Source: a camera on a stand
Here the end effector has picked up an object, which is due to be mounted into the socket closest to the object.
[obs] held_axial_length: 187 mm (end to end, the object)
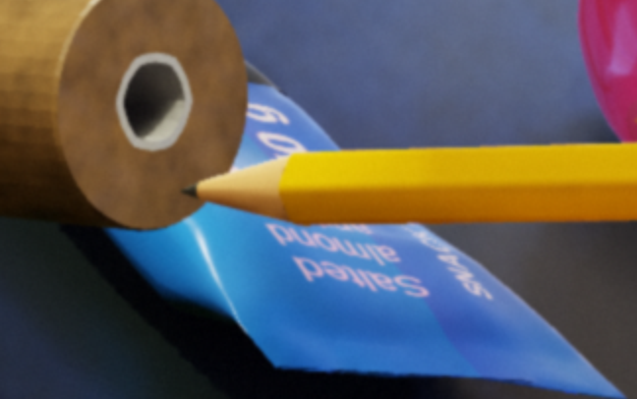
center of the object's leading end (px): [182, 191]
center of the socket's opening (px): [154, 101]
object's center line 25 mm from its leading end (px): [367, 187]
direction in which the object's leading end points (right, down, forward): [-0.76, 0.03, 0.64]
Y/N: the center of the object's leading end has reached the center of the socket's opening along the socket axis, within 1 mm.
no
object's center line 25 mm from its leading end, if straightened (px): [366, 209]
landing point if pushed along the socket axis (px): [119, 185]
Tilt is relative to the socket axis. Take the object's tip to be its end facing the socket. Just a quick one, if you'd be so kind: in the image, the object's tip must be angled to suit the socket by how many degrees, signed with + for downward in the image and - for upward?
-5°
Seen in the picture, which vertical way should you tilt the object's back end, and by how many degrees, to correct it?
Down, 5°
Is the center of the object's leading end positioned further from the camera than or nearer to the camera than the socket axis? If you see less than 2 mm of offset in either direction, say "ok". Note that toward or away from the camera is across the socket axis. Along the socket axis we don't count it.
nearer
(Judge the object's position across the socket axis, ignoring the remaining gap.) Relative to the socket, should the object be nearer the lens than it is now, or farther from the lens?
Farther
